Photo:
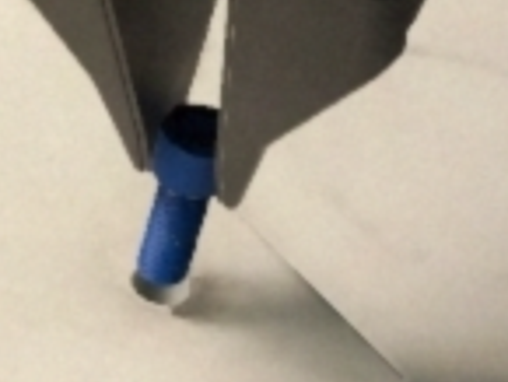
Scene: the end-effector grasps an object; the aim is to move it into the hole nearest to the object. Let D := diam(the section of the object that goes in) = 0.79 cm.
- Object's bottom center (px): [162, 268]
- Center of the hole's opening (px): [160, 284]
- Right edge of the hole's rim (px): [188, 292]
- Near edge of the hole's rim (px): [154, 302]
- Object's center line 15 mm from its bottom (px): [183, 195]
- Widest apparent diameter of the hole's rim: 58 px
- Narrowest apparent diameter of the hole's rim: 38 px
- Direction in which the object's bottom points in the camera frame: [-0.17, 0.74, 0.66]
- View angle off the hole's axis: 48 degrees
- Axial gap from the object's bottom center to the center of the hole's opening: 5.0 mm
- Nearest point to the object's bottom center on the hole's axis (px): [167, 260]
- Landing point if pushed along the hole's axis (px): [155, 291]

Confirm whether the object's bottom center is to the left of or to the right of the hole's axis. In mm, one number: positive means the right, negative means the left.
-0.4

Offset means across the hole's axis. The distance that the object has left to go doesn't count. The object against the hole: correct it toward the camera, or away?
away
